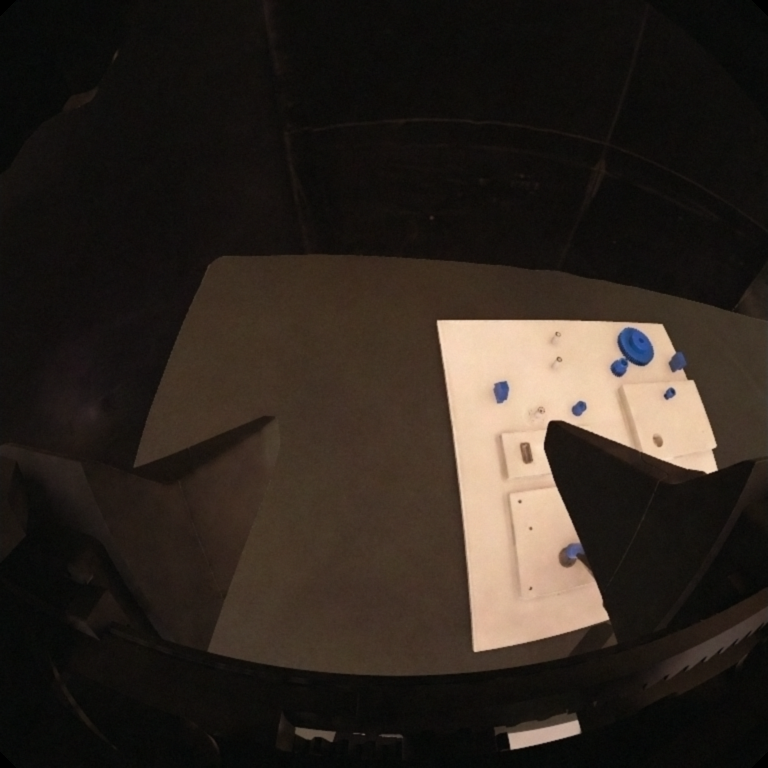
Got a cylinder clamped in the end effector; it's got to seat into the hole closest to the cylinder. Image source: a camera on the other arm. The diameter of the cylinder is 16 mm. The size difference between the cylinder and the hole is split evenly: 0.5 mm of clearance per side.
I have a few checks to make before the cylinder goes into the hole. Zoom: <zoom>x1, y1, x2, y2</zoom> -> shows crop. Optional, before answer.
<zoom>520, 500, 620, 600</zoom>
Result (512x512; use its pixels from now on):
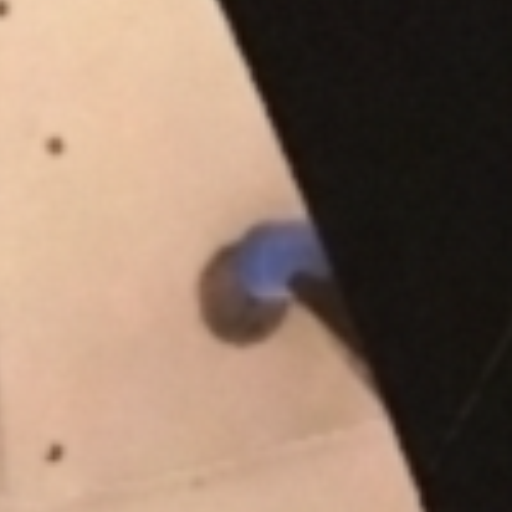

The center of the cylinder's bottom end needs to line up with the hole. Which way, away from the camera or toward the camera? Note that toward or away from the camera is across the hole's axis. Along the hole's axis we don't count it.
toward

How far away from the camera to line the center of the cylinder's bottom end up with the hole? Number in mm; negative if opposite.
-3.6

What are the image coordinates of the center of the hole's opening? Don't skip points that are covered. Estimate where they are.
[244, 294]

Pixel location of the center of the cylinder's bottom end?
[269, 258]

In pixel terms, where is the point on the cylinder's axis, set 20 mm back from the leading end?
[312, 257]

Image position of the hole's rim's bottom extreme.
[248, 335]

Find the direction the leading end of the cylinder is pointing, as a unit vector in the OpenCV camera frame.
[0.07, 0.42, 0.90]

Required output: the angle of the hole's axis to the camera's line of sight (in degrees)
27°

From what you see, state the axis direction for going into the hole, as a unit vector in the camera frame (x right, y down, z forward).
[0.00, 0.49, 0.87]

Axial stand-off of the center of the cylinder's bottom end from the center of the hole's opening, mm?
5.4 mm

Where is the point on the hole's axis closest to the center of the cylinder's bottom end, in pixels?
[256, 292]

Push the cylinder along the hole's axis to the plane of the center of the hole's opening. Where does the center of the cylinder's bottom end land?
[257, 260]

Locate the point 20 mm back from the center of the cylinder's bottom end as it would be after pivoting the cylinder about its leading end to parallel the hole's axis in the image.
[317, 249]
